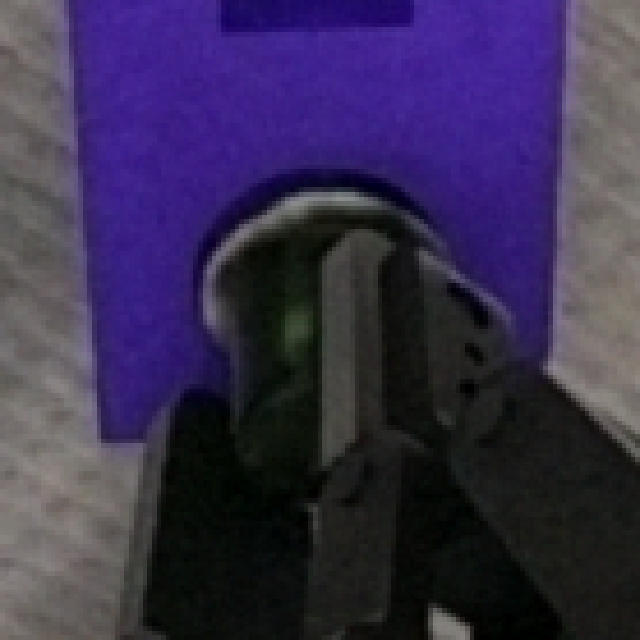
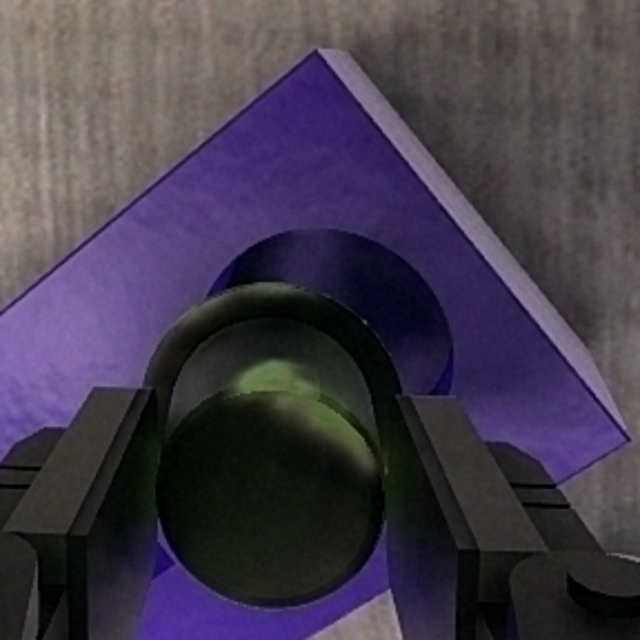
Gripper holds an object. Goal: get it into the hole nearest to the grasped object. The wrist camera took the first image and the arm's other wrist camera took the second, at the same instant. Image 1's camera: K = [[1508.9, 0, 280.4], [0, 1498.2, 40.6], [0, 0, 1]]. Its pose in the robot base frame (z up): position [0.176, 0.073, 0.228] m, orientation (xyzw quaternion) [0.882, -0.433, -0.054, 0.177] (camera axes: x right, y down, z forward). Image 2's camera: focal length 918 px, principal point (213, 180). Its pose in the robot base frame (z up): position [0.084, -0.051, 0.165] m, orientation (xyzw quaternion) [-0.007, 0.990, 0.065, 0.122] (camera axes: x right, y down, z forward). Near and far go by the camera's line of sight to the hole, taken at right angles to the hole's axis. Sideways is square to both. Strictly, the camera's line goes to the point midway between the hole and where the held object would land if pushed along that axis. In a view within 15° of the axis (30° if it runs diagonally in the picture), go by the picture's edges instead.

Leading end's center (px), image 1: (328, 291)
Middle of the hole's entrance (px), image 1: (320, 281)
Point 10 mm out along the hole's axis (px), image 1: (326, 318)
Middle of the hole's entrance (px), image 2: (320, 355)
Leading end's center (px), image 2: (270, 411)
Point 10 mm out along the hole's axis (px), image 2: (310, 378)
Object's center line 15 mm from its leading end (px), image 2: (270, 453)
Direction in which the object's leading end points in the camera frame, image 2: [0.06, -0.07, 1.00]
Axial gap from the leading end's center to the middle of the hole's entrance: 13.1 mm
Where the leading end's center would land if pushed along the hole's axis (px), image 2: (287, 377)
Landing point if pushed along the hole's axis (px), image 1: (320, 244)
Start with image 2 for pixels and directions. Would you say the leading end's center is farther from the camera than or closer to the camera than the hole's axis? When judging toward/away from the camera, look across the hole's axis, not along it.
Farther
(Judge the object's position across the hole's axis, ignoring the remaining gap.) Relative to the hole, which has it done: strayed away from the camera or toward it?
away
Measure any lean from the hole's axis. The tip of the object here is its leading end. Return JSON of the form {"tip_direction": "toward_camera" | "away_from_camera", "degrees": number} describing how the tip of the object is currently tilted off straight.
{"tip_direction": "away_from_camera", "degrees": 7}
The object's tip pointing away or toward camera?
away
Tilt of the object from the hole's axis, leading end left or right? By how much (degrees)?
8° left
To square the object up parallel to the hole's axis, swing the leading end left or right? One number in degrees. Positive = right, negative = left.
+8
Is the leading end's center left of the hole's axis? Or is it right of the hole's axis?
Left
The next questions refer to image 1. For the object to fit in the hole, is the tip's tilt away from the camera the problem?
No
